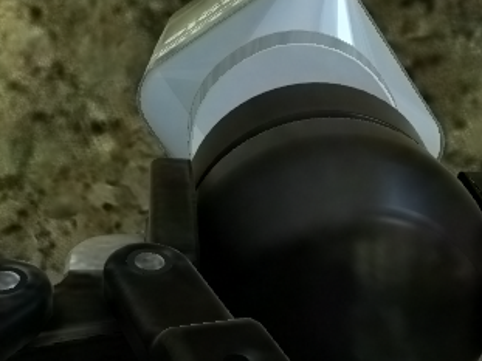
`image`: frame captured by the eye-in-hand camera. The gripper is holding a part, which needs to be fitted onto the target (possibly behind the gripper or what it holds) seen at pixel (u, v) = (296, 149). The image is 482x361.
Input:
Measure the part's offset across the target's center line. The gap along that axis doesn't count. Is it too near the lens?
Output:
No
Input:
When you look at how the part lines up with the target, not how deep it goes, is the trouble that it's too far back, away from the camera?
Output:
Yes
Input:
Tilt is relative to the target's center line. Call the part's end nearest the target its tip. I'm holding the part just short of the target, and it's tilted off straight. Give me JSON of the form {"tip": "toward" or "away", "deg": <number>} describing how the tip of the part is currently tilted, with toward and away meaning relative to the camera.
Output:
{"tip": "toward", "deg": 13.5}
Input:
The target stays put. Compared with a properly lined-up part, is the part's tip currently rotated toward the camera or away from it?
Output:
The tip is rotated 13.5° toward the camera.
